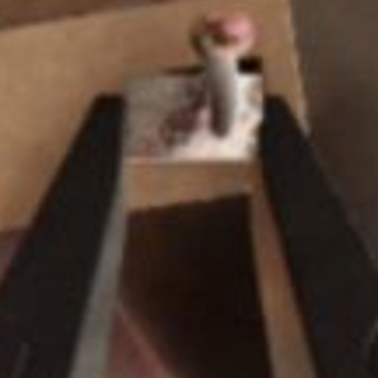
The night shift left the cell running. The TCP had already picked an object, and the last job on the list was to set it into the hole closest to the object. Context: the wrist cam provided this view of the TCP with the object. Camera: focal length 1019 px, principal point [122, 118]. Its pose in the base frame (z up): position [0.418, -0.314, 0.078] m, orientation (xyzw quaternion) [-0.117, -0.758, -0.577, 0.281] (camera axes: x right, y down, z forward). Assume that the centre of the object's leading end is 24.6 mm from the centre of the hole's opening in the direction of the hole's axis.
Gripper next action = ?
Tilt the object's back end 3 degrees to the left and 13 degrees toward the bottom of the picture, pivoting on its leading end. Roll it 10 degrees anticlockwise, as seen from its back end. Move the object 3.2 mm to the right. Then push it straight in.

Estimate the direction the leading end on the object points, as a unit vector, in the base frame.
[-0.26, 0.96, -0.11]

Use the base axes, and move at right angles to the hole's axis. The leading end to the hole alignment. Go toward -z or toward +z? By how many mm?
2.1 mm +z

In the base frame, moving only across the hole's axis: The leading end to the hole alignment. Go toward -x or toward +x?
-x

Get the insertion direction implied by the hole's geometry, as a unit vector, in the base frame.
[-0.41, 0.88, -0.26]

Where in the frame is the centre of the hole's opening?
[209, 101]

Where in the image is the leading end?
[189, 121]

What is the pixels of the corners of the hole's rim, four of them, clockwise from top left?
[145, 74], [261, 55], [272, 128], [157, 146]

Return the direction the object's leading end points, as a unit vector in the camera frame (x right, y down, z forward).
[0.01, 0.08, 1.00]

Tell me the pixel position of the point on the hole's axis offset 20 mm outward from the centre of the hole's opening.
[212, 118]
